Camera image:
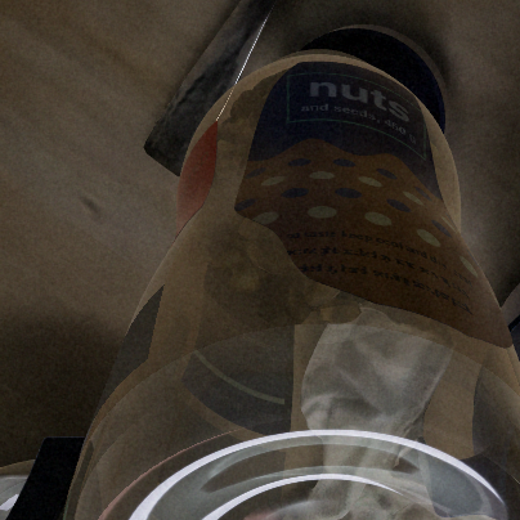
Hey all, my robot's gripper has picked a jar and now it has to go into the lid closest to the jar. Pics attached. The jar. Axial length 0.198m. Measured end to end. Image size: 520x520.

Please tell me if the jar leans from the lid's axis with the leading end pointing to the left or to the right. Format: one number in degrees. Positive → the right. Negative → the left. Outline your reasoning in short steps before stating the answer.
Leading end at [321, 131]
50 mm back along its center line: [321, 186]
If it were straight, that would be at [279, 167]
The difference has a component of 39.2 px to the right
At about 3.14 px/mm, that's 39.2 / 3.14 = 12.5 mm
Its tail end leans asin(12.5 / 50) = 14° that way, so its leading end points to the left
So: -14

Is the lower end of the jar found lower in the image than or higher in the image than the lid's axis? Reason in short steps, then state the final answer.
Leading end at [321, 131], lid at [358, 117]
Gap along the axis ≈ 13.7 mm
Pushed straight in, it lands at [330, 123]
Its miss has a component of 6.7 px toward the bottom of the picture
Scale that way ≈ 2.6 px/mm
Offset = 6.7 / 2.6 = 2.6 mm
So: Lower

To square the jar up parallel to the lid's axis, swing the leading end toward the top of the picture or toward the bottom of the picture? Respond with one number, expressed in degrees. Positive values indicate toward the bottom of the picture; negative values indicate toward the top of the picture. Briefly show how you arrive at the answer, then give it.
Leading end at [321, 131]
50 mm back along its center line: [321, 186]
If it were straight, that would be at [279, 167]
The difference has a component of 19.0 px toward the bottom of the picture
At about 3.12 px/mm, that's 19.0 / 3.12 = 6.1 mm
Its tail end leans asin(6.1 / 50) = 7° that way, so its leading end points toward the top of the picture
So: 7
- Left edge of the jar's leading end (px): [236, 135]
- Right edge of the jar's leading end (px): [404, 126]
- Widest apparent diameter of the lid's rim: 166 px
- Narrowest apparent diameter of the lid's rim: 155 px
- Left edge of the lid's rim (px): [278, 114]
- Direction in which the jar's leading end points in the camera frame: [-0.10, -0.44, 0.89]
